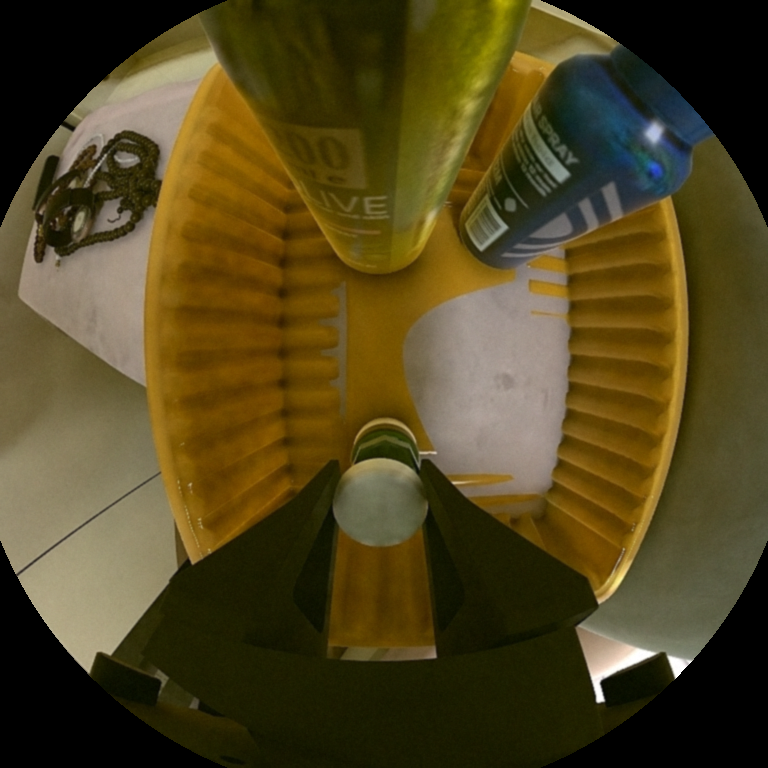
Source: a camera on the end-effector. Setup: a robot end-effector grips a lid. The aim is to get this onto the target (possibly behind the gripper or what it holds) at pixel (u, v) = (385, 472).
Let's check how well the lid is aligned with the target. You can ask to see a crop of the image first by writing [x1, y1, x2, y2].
[320, 410, 460, 550]
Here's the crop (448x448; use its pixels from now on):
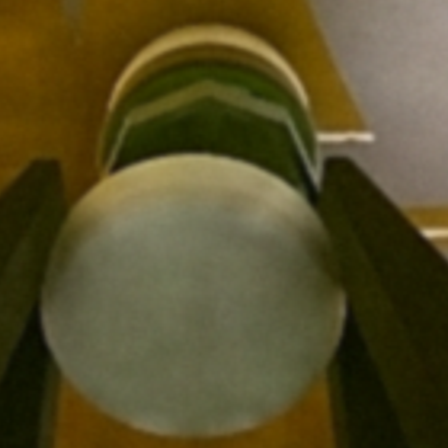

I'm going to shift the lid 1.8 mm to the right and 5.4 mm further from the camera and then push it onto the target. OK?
No. That move goes the wrong way. Shift the lid 1.8 mm to the right and 5.4 mm nearer to the camera. Then guide it straight on.
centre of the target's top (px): (209, 199)
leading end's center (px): (193, 283)
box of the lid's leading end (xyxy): [51, 153, 336, 396]
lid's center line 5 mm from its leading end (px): (192, 306)
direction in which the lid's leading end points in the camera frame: [0.00, -0.13, 0.99]
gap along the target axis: 11.4 mm
